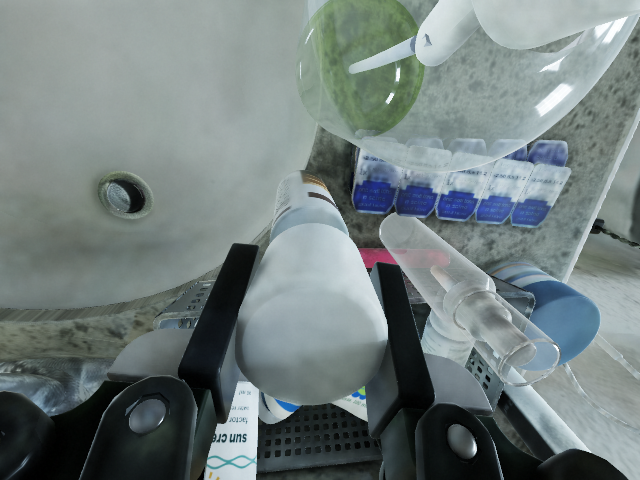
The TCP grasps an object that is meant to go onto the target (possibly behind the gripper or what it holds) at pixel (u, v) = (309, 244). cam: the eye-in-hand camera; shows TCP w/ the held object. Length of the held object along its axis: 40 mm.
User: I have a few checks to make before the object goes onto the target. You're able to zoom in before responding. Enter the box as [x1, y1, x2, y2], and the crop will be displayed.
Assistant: [180, 170, 440, 430]
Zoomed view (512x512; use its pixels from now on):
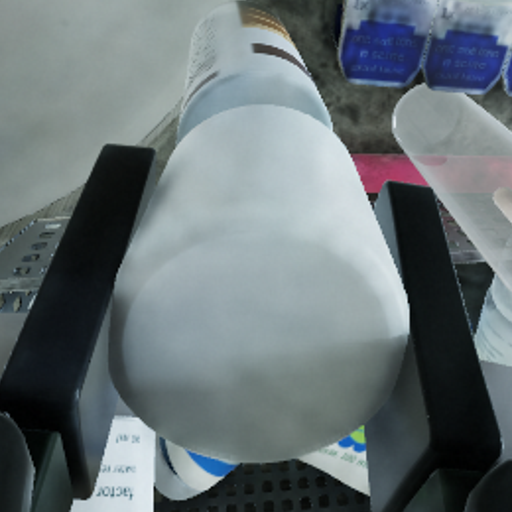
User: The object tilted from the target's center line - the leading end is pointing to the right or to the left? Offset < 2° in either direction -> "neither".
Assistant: right
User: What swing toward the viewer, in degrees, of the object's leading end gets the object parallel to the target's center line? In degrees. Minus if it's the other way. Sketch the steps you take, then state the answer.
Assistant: If it were straight, the object would be seen about 31° from end-on
It's seen about 24° from end-on
Its back end leans 31 - 24 = 7° toward the viewer, so its leading end points away from the viewer
Answer: 7
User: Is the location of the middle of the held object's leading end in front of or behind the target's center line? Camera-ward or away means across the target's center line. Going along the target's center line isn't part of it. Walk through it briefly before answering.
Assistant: Leading end at [260, 198], target at [255, 146]
Gap along the axis ≈ 26.4 mm
Pushed straight on, it lands at [251, 137]
Its miss has a component of 9.5 px toward the viewer
Scale that way ≈ 4.15 px/mm
Offset = 9.5 / 4.15 = 2.3 mm
Answer: in front
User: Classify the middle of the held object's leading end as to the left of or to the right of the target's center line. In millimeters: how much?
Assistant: 0.6 mm left
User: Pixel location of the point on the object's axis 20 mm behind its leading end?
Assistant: [258, 257]
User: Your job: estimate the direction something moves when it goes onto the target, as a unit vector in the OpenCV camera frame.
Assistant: [-0.10, -0.41, 0.91]
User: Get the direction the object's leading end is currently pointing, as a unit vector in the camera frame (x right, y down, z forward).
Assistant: [-0.02, -0.31, 0.95]
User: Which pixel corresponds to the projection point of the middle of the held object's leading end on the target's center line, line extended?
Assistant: [264, 209]
